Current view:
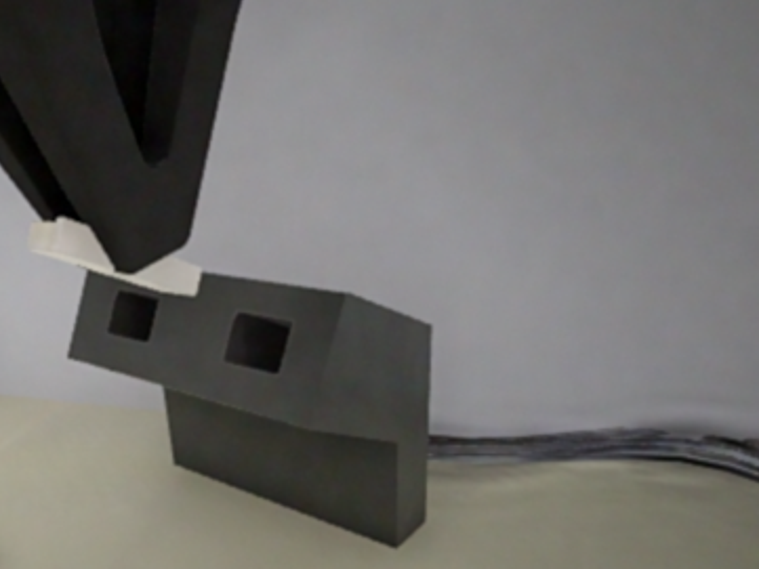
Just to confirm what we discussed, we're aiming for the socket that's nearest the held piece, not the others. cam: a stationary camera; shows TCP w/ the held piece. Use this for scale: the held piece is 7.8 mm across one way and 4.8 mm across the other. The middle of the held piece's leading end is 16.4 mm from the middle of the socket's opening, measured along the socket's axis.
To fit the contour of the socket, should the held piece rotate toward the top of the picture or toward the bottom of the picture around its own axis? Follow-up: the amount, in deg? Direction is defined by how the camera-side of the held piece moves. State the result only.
1° down
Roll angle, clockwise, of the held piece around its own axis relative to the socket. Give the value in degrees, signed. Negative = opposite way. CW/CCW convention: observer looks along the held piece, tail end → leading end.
-1
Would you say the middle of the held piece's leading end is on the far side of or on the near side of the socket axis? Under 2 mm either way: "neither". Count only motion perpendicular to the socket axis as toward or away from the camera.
Far side
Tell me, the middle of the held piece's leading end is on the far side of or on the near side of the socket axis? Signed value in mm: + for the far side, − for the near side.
6.8
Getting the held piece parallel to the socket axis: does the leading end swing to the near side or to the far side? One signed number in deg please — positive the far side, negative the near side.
0
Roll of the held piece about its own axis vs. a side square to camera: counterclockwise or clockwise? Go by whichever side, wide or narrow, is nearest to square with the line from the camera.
Counterclockwise
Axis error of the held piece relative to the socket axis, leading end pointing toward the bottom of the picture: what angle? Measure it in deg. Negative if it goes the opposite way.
0
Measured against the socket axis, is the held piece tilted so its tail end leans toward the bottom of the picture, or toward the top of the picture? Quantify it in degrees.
0°
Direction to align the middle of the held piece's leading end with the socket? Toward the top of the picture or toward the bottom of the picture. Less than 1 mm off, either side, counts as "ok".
Down
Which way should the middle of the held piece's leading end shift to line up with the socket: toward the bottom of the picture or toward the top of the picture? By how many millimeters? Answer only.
6.6 mm down
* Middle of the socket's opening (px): (256, 342)
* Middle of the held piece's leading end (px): (181, 280)
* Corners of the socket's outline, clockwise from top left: (235, 311), (293, 321), (278, 375), (222, 361)
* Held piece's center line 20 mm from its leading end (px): (98, 251)
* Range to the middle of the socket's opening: 14.8 cm
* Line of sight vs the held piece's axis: 42°
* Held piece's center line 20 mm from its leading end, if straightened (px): (97, 253)
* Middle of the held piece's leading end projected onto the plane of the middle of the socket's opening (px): (238, 298)
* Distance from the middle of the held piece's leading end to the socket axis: 9.5 mm
